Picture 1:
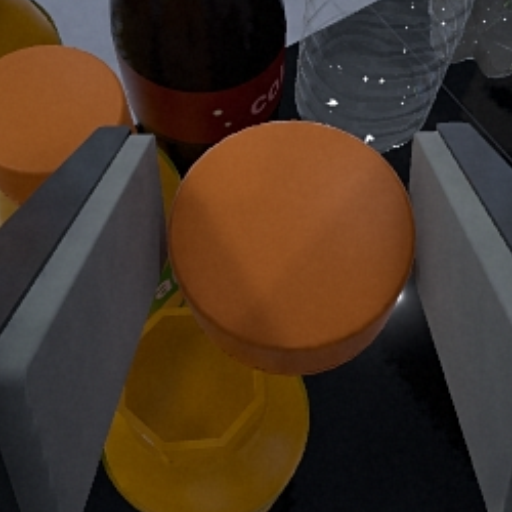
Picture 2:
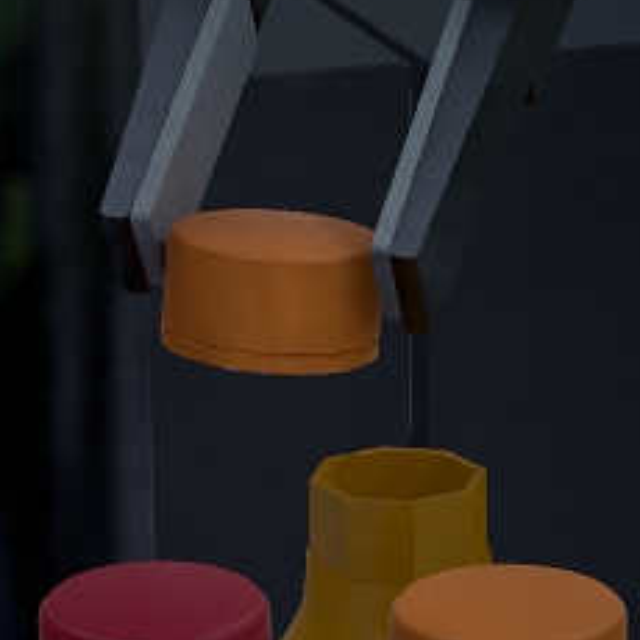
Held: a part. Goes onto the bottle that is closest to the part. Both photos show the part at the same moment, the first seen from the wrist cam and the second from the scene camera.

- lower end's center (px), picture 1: (292,270)
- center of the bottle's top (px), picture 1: (190,375)
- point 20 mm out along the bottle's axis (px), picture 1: (179,343)
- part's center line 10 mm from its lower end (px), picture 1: (292,247)
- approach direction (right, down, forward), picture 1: [-0.08, 0.39, 0.92]
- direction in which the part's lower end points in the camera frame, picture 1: [-0.02, 0.32, 0.95]
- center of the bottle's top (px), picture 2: (398,474)
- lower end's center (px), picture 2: (269,348)
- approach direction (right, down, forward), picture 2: [0.02, 0.95, 0.32]
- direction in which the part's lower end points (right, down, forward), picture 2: [-0.06, 0.96, 0.27]
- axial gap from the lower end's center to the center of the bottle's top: 21.9 mm
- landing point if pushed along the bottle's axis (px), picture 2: (271,488)
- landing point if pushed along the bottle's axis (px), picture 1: (284,316)

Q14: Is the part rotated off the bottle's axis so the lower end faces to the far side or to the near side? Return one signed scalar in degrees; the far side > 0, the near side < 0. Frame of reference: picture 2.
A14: -3.2

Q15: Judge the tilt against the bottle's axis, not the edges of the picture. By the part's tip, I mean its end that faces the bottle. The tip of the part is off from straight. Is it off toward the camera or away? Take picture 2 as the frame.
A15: toward

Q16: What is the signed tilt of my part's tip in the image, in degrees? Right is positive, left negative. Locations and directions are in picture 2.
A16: -4.9°

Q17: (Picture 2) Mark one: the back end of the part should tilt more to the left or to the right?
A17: left

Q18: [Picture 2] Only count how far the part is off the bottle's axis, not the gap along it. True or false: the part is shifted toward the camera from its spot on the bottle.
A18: True

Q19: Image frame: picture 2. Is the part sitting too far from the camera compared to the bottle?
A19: No

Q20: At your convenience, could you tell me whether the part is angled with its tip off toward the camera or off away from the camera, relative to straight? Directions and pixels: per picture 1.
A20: Away

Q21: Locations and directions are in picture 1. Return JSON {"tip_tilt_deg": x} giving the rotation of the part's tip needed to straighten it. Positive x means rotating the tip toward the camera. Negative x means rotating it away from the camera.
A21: {"tip_tilt_deg": 4.3}
